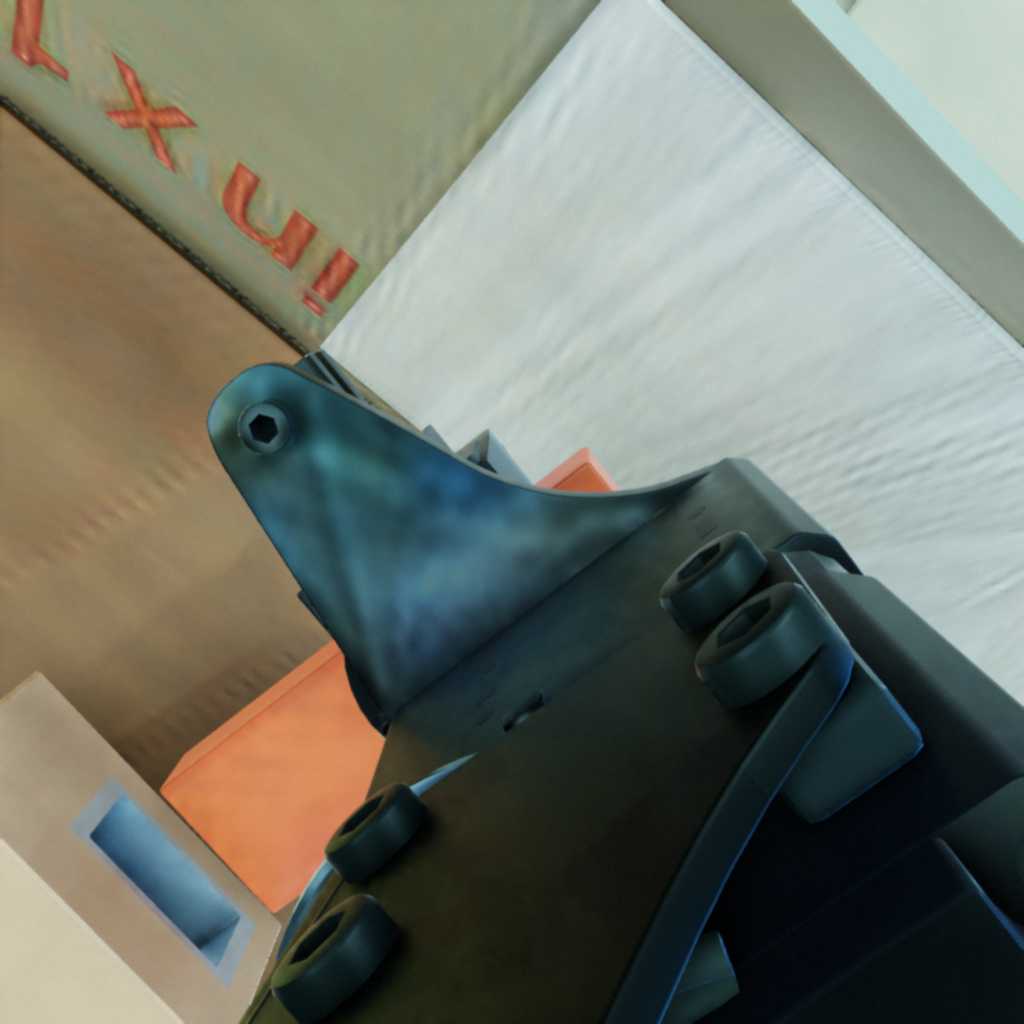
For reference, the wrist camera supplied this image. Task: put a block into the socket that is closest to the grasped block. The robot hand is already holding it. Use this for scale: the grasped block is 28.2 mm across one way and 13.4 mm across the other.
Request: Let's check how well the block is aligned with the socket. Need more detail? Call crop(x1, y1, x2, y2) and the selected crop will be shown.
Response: crop(0, 534, 490, 1024)
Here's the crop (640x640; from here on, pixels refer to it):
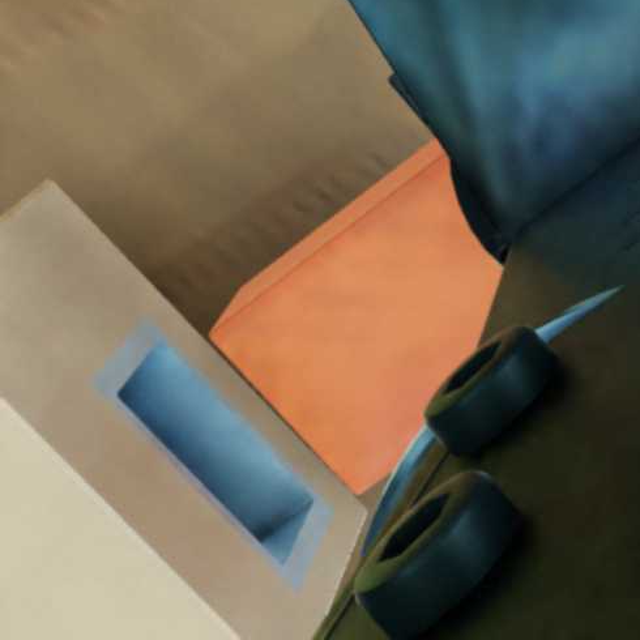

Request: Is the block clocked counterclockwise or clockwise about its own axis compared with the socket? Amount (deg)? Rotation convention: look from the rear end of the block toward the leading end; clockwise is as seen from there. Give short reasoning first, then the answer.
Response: Across its leading end, its midline runs from (222, 311) to (368, 469)
Matched to the socket, that would run from (222, 310) to (367, 470)
So it's rolled about 1° counterclockwise
=> counterclockwise, 1°

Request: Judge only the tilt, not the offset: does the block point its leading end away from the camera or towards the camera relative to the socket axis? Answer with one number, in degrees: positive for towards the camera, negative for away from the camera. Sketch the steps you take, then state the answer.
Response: Leading end at (296, 391)
20 mm back along its center line: (413, 303)
If it were straight, that would be at (411, 299)
The difference has a component of 0.7 px towards the camera
At about 3.36 px/mm, that's 0.7 / 3.36 = 0.2 mm
Its rear end leans asin(0.2 / 20) = 1° that way, so its leading end points away from the camera
=> -1

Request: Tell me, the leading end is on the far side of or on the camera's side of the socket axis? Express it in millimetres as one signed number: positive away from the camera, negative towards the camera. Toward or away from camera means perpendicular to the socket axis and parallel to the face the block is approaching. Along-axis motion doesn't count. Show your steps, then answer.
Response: Leading end at (296, 391), socket at (220, 449)
Gap along the axis ≈ 10.6 mm
Pushed straight in, it lands at (236, 438)
Its miss has a component of 20.0 px away from the camera
Scale that way ≈ 4.5 px/mm
Offset = 20.0 / 4.5 = 4.4 mm
=> 4.4

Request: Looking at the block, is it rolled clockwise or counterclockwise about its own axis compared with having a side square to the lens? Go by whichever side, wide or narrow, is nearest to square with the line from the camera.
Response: counterclockwise

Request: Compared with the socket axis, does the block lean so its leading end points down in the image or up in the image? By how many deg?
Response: up, 1°
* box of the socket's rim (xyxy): [115, 338, 314, 567]
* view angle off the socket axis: 58°
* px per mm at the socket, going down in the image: 7.9
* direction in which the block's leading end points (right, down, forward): [-0.78, 0.60, 0.17]
